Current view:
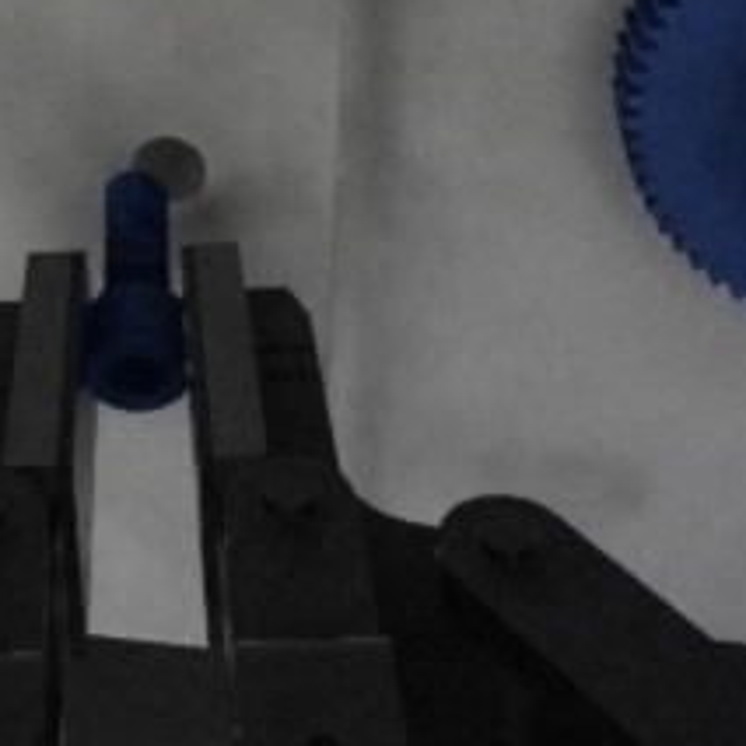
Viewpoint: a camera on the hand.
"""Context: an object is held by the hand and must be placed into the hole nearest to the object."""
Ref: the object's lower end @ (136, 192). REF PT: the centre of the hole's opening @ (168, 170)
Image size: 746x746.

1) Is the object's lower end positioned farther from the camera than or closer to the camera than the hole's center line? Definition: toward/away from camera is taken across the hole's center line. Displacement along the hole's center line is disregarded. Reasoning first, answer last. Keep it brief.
Leading end at (136, 192), hole at (168, 170)
Gap along the axis ≈ 1.3 mm
Pushed straight in, it lands at (137, 185)
Its miss has a component of 20.8 px farther from the camera
Scale that way ≈ 6.91 px/mm
Offset = 20.8 / 6.91 = 3.0 mm
=> farther

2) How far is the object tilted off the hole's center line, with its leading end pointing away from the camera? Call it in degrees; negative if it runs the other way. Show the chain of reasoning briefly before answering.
Leading end at (136, 192)
20 mm back along its center line: (137, 327)
If it were straight, that would be at (116, 302)
The difference has a component of 23.8 px farther from the camera
At about 7.35 px/mm, that's 23.8 / 7.35 = 3.2 mm
Its tail end leans asin(3.2 / 20) = 9° that way, so its leading end points closer to the camera
=> -9

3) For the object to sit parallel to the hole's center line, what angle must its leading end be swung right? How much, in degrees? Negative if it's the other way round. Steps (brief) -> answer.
Leading end at (136, 192)
20 mm back along its center line: (137, 327)
If it were straight, that would be at (116, 302)
The difference has a component of 24.2 px right
At about 8.97 px/mm, that's 24.2 / 8.97 = 2.7 mm
Its tail end leans asin(2.7 / 20) = 8° that way, so its leading end points left
=> 8
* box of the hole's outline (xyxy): [132, 138, 205, 202]
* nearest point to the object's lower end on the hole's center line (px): (167, 176)
